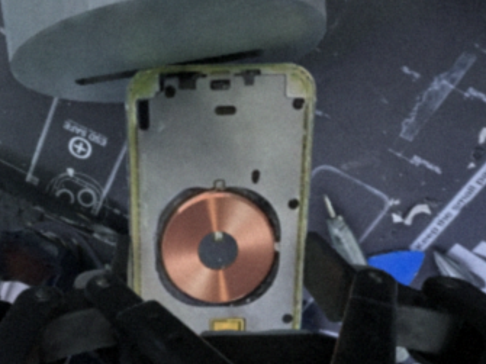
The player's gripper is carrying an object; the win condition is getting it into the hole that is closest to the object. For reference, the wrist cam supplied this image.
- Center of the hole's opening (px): (165,68)
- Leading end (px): (220,64)
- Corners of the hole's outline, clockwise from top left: (71,80), (265,47), (262,56), (80,85)
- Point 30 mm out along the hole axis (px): (172,142)
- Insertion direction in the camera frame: [-0.11, -0.99, -0.10]
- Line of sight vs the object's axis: 79 deg
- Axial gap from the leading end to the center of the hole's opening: 2.7 mm
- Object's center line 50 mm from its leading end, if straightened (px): (231,191)
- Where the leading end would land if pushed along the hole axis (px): (220,57)
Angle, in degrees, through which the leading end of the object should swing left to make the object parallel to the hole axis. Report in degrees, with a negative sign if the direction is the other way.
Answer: 6
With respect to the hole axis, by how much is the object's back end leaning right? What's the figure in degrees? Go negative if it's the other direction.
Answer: -6
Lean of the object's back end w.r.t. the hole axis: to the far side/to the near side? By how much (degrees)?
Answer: Far side, 5 deg
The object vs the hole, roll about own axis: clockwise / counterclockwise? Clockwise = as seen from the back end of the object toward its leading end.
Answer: Clockwise
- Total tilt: 8 deg
